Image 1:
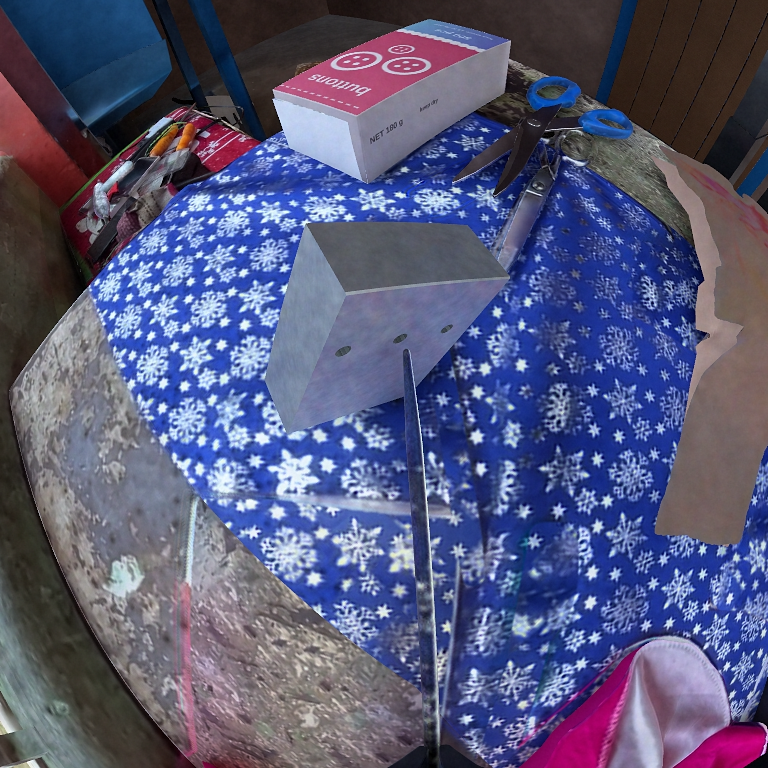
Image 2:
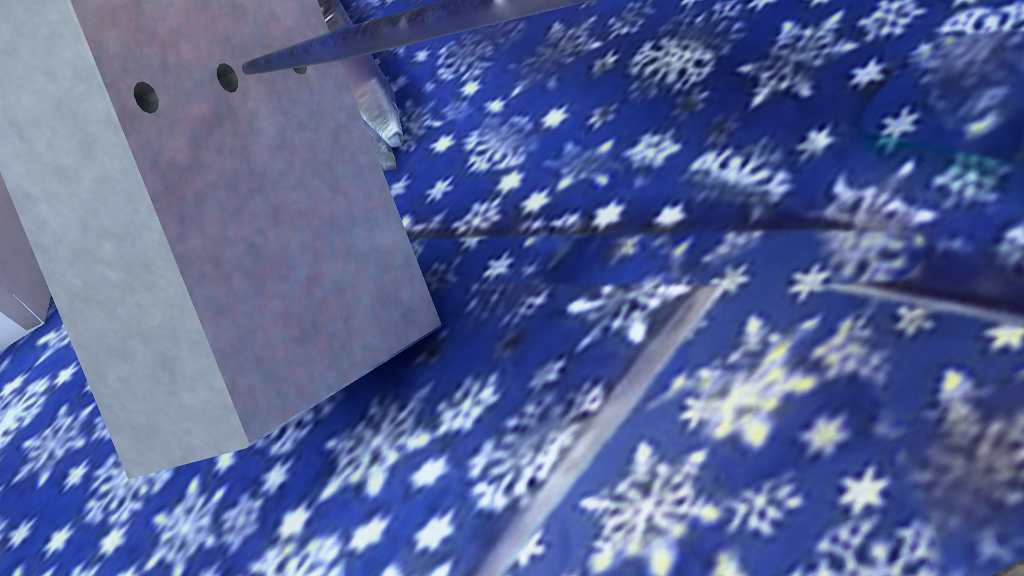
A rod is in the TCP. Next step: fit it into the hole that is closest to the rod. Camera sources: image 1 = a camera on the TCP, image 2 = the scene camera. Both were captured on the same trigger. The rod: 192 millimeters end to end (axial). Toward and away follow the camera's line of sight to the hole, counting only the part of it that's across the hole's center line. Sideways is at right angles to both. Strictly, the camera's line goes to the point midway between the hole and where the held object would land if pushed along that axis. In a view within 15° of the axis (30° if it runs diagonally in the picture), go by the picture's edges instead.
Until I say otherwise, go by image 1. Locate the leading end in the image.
[406, 348]
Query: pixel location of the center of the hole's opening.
[400, 338]
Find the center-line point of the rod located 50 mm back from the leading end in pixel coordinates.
[419, 510]
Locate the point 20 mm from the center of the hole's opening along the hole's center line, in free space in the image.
[431, 390]
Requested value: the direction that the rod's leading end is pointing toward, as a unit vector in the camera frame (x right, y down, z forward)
[-0.05, -0.91, 0.41]
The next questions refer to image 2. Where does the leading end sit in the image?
[244, 69]
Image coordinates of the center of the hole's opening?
[227, 77]
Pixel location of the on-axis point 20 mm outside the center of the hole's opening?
[319, 37]
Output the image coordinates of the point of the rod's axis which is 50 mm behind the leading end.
[419, 23]
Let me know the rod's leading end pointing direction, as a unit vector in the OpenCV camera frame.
[-0.63, 0.01, 0.77]
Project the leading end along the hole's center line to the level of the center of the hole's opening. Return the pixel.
[226, 76]
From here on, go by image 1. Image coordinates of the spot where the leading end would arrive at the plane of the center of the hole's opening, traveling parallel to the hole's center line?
[400, 338]
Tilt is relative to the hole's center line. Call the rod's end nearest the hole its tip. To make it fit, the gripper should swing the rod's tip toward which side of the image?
Left
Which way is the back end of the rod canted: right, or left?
It's canted left.
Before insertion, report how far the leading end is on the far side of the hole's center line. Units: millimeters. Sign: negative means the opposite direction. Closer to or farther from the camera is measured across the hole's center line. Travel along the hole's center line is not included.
-0.2
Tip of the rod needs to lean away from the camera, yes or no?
No
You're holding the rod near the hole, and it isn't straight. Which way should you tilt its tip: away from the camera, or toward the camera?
toward
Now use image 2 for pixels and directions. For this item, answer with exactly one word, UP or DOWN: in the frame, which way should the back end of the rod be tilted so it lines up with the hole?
UP
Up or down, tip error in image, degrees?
Up 5°
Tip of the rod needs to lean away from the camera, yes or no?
No
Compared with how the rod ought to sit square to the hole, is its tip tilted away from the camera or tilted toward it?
Away from the camera
